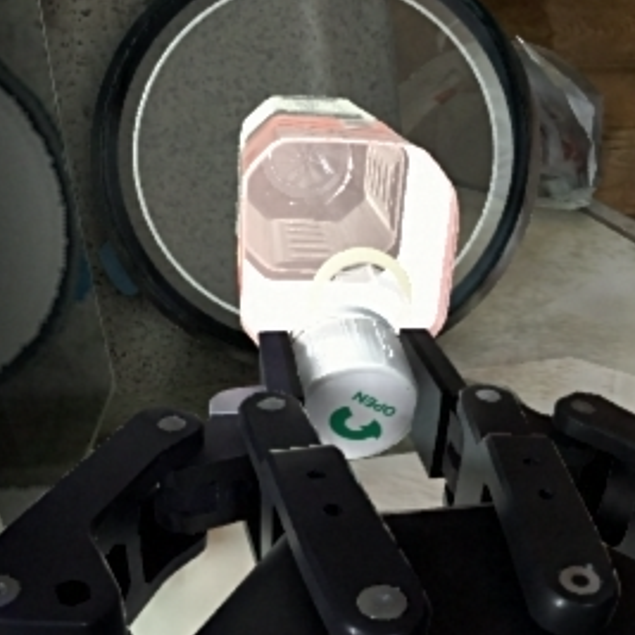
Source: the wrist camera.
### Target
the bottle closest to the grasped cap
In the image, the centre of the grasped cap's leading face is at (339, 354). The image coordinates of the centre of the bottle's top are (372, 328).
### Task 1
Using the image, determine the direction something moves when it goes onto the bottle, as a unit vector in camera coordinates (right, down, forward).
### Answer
[0.02, -0.43, 0.90]

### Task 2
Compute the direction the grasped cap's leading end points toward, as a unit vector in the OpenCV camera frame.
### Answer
[-0.04, -0.61, 0.79]

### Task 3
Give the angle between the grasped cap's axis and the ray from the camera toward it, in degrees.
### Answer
39 deg

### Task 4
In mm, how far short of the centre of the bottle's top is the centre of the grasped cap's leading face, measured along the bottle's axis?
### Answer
15.0 mm

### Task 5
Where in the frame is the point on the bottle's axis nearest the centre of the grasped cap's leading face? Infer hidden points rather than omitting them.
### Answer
(381, 351)

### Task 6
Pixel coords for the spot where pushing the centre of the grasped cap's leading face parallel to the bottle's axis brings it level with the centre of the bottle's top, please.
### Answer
(333, 331)

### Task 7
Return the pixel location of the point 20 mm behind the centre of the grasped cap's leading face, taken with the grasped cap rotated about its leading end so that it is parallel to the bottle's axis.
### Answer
(348, 392)

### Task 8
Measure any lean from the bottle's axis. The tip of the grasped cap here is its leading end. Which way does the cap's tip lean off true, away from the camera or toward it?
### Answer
Toward

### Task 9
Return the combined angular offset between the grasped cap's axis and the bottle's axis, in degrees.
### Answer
13 deg
